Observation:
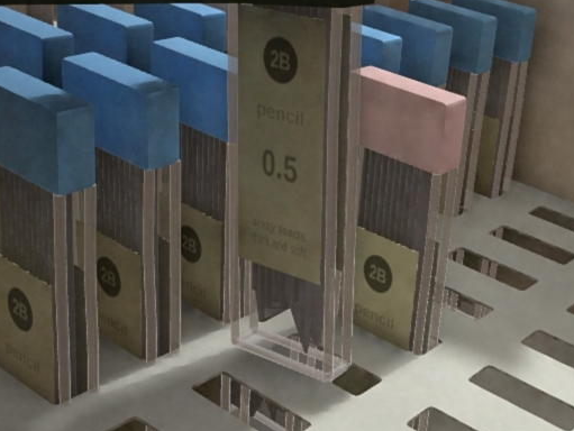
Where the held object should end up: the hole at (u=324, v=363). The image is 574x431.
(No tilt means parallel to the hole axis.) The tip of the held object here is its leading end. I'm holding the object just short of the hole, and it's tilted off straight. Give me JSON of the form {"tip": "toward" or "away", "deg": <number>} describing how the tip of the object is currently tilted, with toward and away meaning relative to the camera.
{"tip": "toward", "deg": 2.6}
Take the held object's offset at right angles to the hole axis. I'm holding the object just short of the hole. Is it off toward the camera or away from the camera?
It's off toward the camera.
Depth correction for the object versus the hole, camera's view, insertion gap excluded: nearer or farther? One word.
farther
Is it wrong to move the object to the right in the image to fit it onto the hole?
No
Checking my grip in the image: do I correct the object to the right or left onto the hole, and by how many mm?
Right, 5.0 mm
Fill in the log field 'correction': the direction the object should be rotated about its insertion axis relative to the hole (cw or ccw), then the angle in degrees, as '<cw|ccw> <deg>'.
cw 5.3
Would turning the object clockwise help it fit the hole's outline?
Yes.
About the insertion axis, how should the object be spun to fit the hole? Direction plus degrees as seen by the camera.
CW 5.3°
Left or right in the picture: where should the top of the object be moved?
Right
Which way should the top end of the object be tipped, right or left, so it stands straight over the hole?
It should be tipped right.
